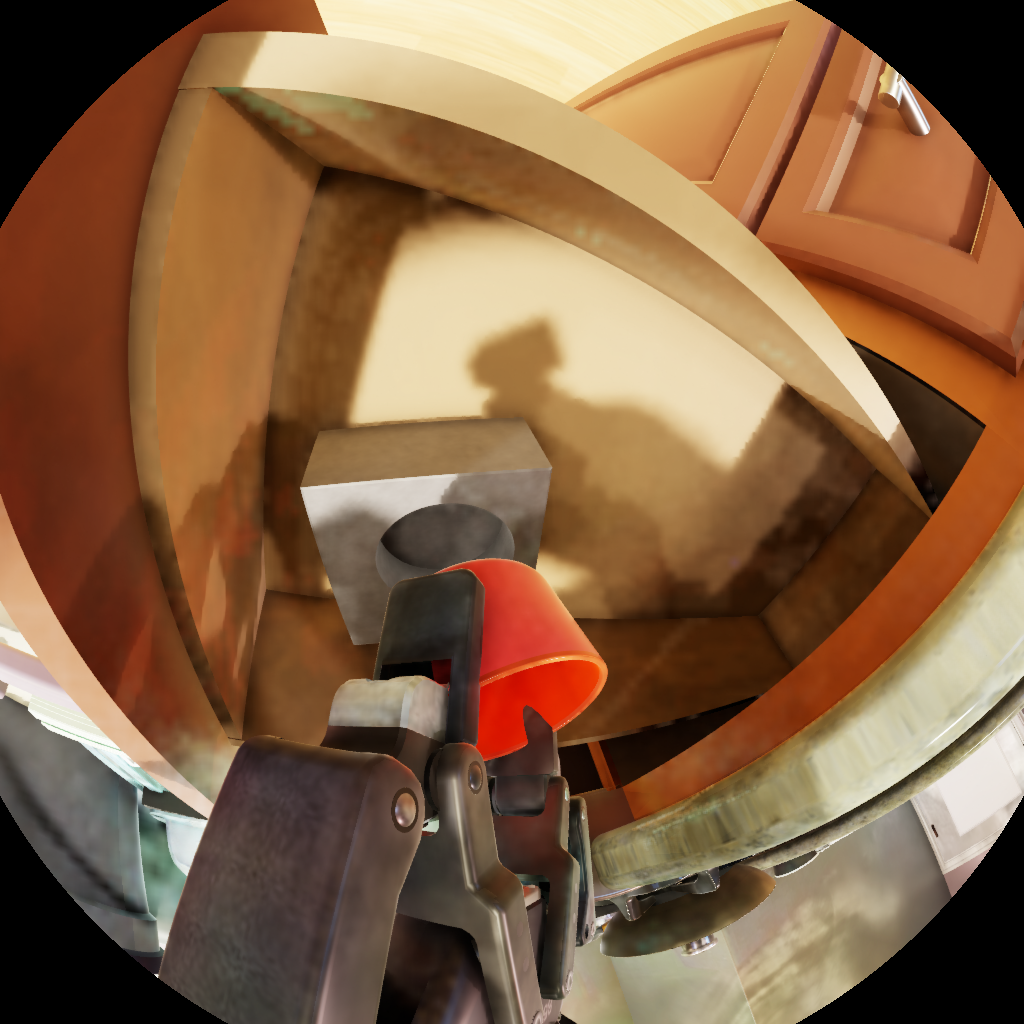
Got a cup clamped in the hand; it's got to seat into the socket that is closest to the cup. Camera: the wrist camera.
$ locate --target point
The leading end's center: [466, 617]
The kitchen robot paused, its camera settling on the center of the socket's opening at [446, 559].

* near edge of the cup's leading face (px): [456, 559]
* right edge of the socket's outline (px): [514, 547]
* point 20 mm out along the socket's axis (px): [452, 598]
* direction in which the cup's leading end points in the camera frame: [-0.39, -0.57, 0.72]
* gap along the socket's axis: 41 mm
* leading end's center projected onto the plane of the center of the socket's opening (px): [449, 526]

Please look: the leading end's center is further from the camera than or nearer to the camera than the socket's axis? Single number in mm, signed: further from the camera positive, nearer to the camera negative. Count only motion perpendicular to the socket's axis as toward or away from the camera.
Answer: -17

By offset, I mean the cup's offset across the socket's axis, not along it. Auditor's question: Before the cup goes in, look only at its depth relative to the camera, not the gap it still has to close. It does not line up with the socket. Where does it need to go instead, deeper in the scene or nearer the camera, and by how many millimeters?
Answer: Deeper in the scene, 17 mm

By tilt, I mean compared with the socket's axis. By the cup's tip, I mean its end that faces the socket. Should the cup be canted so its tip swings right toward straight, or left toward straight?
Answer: Right

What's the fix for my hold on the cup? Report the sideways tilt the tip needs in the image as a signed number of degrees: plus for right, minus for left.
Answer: 9°

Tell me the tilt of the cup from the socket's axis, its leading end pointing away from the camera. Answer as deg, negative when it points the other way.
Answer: 1
